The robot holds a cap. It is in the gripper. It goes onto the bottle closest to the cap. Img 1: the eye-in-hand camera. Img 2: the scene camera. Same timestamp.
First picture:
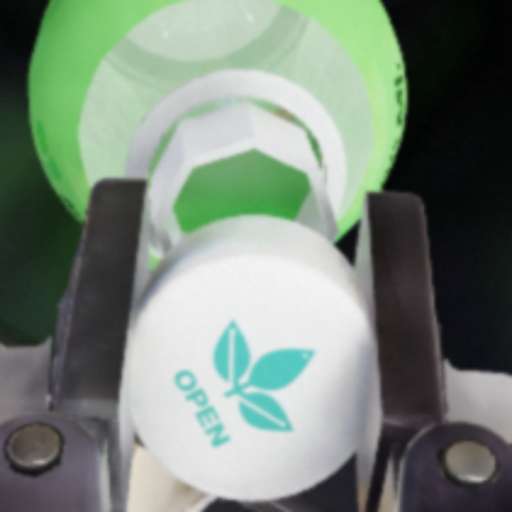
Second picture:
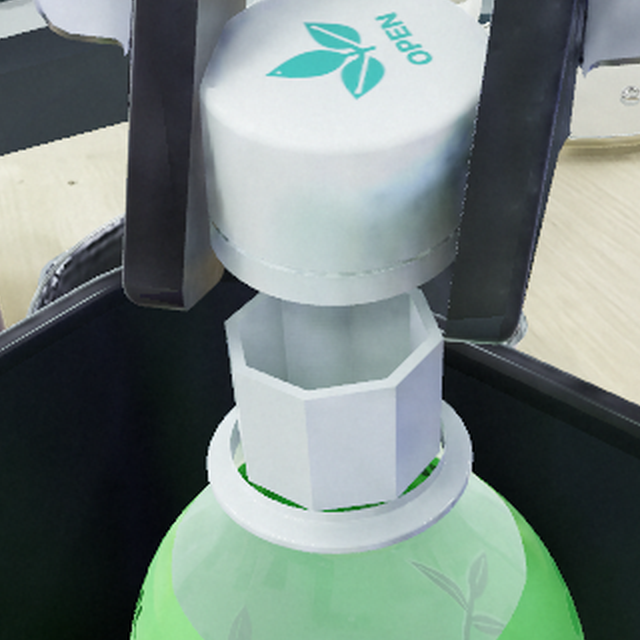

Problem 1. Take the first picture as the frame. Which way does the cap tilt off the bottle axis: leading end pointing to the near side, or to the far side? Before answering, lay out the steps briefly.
If it were straight, the cap would be seen about 26° from end-on
It's seen about 17° from end-on
Its tail end leans 26 - 17 = 9° to the near side, so its leading end points to the far side
Answer: Far side
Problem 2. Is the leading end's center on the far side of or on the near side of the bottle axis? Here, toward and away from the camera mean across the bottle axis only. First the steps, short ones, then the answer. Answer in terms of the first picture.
The first picture: leading end at (253, 327), bottle at (247, 226)
The second picture: leading end at (336, 215), bottle at (329, 329)
Let g be the gap along the axis, d the offset away from the first picture's camera, and s the offset to the right in the first picture
s ≈ -1.8 mm
In the first picture it looks 12.8 mm out along the axis: 0.37 g + 0.93 d + 0.01 s = 12.8
In the second picture it looks 13.0 mm out along the axis: 0.8 g + 0.6 d - 0.02 s = 13.0
Solving: g = 8.4 mm, d = 10.5 mm
Answer: Far side
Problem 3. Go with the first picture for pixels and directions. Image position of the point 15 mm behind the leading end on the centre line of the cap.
(253, 365)
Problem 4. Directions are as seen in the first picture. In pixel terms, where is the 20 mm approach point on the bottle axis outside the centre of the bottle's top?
(260, 289)
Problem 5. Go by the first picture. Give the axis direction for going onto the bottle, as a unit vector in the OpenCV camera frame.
[-0.15, -0.38, 0.91]
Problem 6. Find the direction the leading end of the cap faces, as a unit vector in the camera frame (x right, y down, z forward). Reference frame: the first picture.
[-0.07, -0.23, 0.97]
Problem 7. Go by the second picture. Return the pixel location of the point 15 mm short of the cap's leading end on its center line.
(339, 104)
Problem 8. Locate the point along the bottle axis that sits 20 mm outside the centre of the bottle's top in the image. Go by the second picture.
(320, 171)
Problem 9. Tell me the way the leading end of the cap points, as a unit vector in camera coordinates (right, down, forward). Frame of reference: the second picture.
[0.16, 0.63, 0.76]
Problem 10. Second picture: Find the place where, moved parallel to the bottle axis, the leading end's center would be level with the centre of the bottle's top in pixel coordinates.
(339, 276)
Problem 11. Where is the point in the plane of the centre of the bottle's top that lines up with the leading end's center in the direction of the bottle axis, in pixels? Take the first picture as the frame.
(248, 300)
